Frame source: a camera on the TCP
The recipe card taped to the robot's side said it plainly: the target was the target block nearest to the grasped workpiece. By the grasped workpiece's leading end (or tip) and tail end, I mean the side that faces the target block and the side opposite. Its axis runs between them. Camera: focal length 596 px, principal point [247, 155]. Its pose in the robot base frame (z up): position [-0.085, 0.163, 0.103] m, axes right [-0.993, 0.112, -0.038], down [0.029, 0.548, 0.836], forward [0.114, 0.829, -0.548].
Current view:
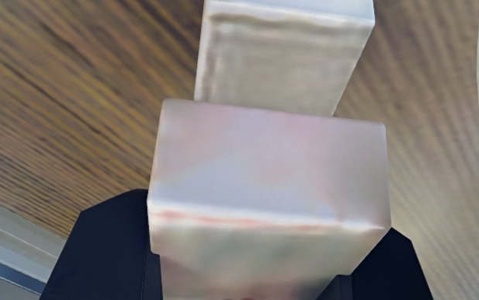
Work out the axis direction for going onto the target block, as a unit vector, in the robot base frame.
[0.00, 0.00, -1.00]

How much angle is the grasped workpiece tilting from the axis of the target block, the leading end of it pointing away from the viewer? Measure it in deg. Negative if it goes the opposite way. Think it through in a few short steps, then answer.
Leading end at [248, 202]
10 mm back along its center line: [245, 259]
If it were straight, that would be at [246, 257]
The difference has a component of 1.9 px away from the viewer
At about 2.5 px/mm, that's 1.9 / 2.5 = 0.8 mm
Its tail end leans asin(0.8 / 10) = 5° that way, so its leading end points toward the viewer
Answer: -5

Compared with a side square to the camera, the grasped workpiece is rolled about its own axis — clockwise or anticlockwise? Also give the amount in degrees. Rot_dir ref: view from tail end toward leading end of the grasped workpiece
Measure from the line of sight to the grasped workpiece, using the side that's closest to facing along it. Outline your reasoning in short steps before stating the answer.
Across its leading end, its midline runs from [164, 194] to [331, 211]
Square to the camera, that would run from [164, 197] to [333, 208]
So it's rolled about 5° clockwise
Answer: clockwise, 5 deg

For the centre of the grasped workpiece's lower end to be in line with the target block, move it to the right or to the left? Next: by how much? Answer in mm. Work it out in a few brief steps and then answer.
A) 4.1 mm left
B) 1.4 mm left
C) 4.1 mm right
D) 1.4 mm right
Leading end at [248, 202], target block at [276, 68]
Gap along the axis ≈ 24.2 mm
Pushed straight on, it lands at [253, 92]
Its miss has a component of 21.7 px to the left
Scale that way ≈ 5.33 px/mm
Offset = 21.7 / 5.33 = 4.1 mm
Answer: C

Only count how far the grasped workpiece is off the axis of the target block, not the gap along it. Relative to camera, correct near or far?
Near

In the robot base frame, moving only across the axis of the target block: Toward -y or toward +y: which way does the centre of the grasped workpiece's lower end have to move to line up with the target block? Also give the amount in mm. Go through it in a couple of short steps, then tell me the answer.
Move to the right ≈ 4.1 mm, along [-0.99, 0.11, 0.00]
Move away from the viewer ≈ -7.0 mm, along [0.11, 0.99, 0.00]
y: 4.1 × 0.11 + -7.0 × 0.99 = -6.5 mm
Answer: -y, 6.5 mm

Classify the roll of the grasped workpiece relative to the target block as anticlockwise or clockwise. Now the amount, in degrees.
anticlockwise, 2 deg

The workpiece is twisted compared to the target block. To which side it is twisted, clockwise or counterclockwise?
Counterclockwise

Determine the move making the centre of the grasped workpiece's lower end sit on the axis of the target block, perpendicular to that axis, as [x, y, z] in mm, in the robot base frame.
[-4.8, -6.5, 0.0]

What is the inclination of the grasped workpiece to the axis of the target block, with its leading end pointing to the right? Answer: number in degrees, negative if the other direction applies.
1

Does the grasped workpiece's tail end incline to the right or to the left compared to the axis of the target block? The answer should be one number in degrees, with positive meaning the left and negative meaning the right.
1

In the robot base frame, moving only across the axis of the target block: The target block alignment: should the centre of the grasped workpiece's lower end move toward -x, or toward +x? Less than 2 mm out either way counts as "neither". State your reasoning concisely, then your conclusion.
Move to the right ≈ 4.1 mm, along [-0.99, 0.11, 0.00]
Move away from the viewer ≈ -7.0 mm, along [0.11, 0.99, 0.00]
x: 4.1 × -0.99 + -7.0 × 0.11 = -4.8 mm
Answer: -x

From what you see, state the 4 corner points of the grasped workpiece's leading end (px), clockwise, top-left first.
[162, 94], [386, 120], [298, 265], [165, 252]

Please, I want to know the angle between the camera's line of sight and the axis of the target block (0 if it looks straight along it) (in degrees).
48 deg

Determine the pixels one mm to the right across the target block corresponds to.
5.5

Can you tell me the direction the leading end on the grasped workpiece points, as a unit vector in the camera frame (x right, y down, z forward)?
[0.06, -0.87, 0.48]

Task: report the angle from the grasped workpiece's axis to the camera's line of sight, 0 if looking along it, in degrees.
66 deg
